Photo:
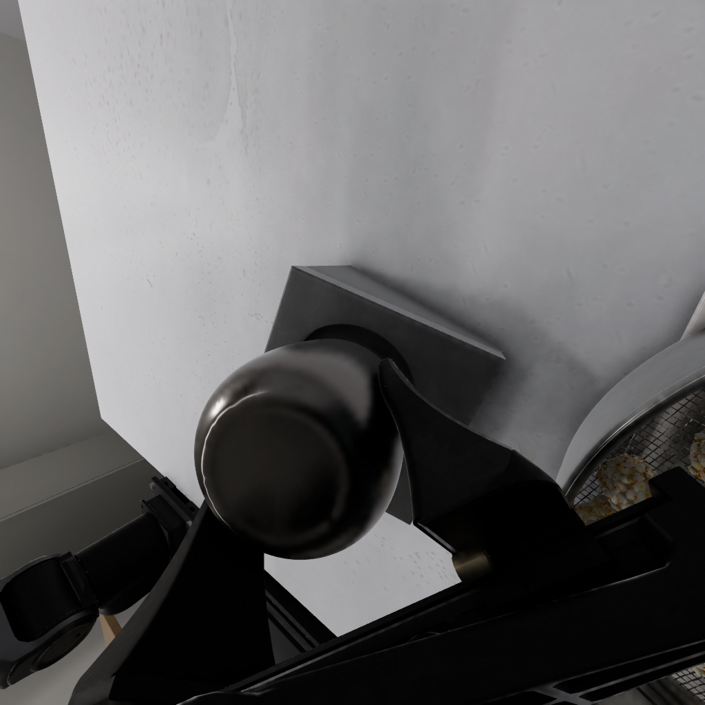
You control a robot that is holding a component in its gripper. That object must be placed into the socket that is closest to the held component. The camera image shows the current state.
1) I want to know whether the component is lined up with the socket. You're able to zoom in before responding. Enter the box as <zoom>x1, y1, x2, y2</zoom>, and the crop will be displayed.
<zoom>170, 240, 500, 570</zoom>
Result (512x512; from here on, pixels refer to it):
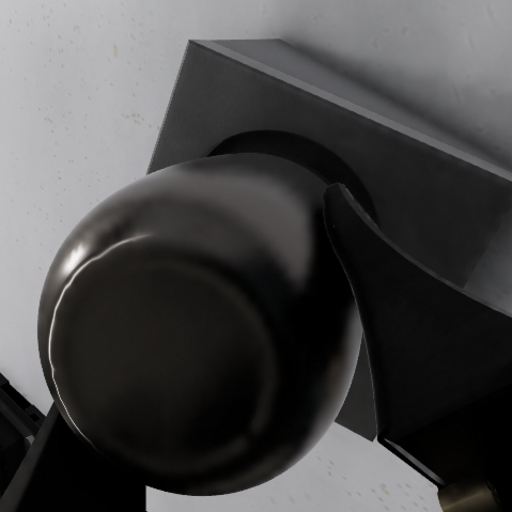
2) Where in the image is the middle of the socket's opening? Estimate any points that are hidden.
[271, 236]
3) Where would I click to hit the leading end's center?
[256, 254]
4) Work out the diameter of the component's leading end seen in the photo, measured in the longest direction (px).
210
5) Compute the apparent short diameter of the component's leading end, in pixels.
195
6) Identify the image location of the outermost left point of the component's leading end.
[158, 245]
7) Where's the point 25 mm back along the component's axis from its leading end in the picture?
[235, 280]
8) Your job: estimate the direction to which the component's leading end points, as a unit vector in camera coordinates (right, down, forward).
[0.19, -0.15, 0.97]
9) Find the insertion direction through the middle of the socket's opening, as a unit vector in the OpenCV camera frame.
[0.26, -0.23, 0.94]
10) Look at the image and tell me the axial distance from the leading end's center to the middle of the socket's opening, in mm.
6.1
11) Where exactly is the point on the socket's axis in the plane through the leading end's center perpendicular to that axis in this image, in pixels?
[266, 243]
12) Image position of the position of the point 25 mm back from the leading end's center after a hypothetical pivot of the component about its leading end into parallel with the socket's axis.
[230, 287]
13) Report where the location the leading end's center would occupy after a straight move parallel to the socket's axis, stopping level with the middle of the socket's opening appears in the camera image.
[262, 247]
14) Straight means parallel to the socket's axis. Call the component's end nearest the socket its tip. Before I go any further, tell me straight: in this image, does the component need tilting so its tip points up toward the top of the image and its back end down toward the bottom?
Yes
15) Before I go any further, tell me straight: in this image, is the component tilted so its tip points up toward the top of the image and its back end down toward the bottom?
No
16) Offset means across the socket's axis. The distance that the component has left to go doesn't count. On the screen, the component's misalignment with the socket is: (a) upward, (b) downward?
(b) downward
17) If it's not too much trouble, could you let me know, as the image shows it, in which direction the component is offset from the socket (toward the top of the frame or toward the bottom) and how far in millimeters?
Toward the bottom of the frame, 4.1 mm
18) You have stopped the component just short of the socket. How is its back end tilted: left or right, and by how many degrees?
Right, 4°
